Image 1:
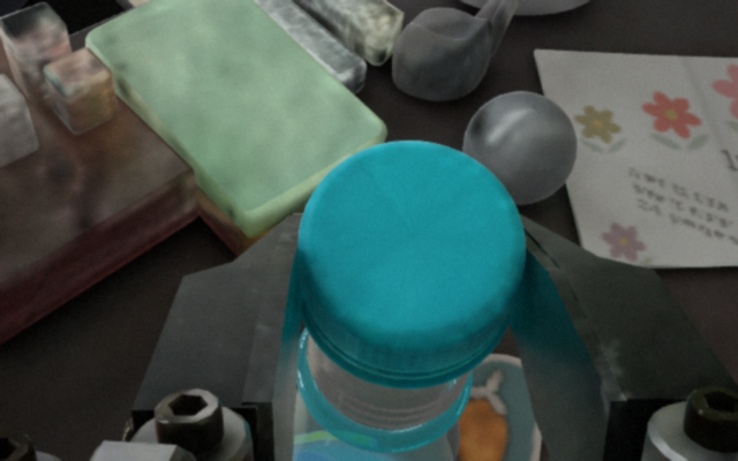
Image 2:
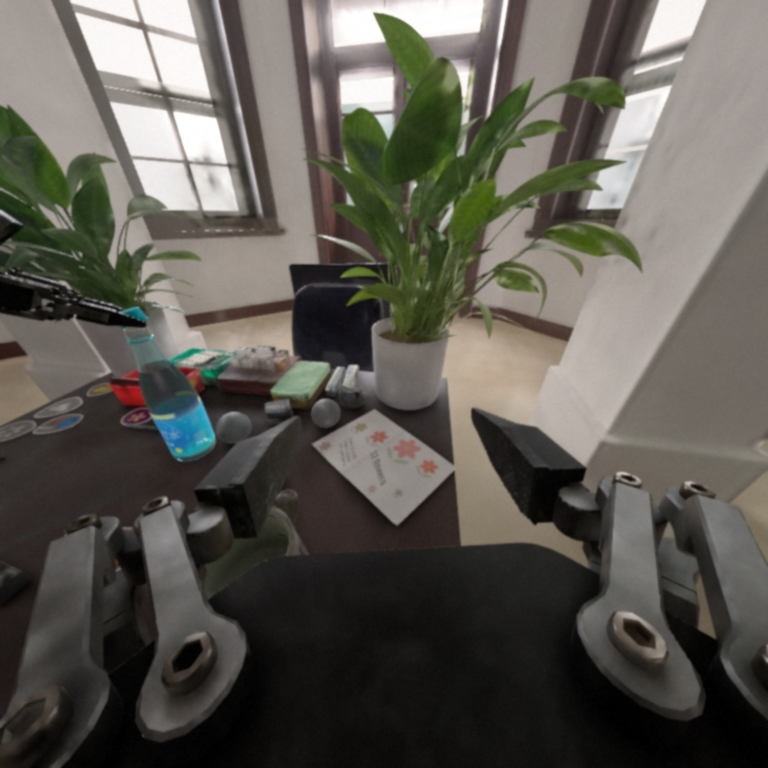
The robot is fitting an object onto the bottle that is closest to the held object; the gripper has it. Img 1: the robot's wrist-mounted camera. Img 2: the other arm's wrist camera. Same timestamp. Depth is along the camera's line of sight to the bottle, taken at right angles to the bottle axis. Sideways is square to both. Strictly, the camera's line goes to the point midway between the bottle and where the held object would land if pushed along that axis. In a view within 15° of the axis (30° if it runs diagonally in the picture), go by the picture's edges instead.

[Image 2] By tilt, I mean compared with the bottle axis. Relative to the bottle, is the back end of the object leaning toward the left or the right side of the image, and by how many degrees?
Toward the left side, 11 degrees

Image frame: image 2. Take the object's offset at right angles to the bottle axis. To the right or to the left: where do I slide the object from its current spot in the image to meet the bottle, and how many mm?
To the left, 2.8 mm
